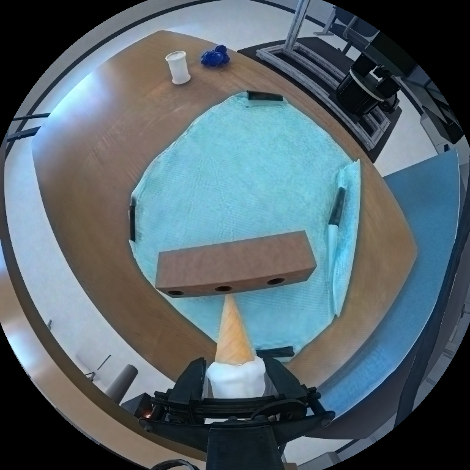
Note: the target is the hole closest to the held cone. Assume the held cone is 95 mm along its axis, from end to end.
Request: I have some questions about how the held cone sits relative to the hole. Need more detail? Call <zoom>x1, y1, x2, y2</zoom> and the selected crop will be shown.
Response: <zoom>170, 260, 270, 360</zoom>
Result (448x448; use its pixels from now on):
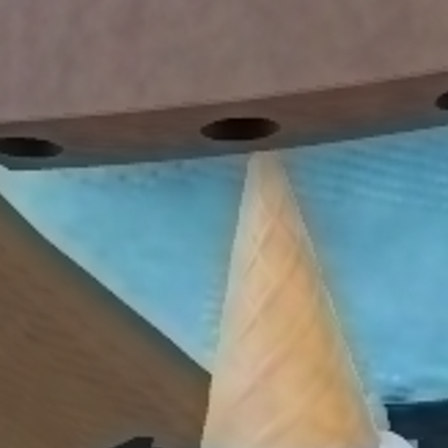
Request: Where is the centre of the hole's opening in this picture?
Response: [240, 129]
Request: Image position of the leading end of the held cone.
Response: [264, 152]
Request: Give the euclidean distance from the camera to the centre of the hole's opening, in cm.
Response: 13.8 cm
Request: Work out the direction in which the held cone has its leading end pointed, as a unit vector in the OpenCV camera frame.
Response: [-0.09, -0.84, 0.54]
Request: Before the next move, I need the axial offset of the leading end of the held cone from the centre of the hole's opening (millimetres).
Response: 4.0
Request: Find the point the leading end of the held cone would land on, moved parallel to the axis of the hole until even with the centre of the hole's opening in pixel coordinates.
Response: [262, 131]
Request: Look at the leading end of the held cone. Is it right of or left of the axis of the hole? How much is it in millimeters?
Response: 3.8 mm right
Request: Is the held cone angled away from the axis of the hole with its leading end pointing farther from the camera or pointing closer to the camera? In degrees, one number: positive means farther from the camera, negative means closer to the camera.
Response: -2
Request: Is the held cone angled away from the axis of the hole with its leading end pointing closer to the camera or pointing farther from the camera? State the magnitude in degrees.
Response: 2 degrees closer
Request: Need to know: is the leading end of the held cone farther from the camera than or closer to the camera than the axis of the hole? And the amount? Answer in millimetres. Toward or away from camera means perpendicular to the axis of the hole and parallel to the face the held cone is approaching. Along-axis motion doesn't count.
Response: 1.7 mm farther
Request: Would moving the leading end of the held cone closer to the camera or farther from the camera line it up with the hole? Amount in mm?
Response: 1.7 mm closer
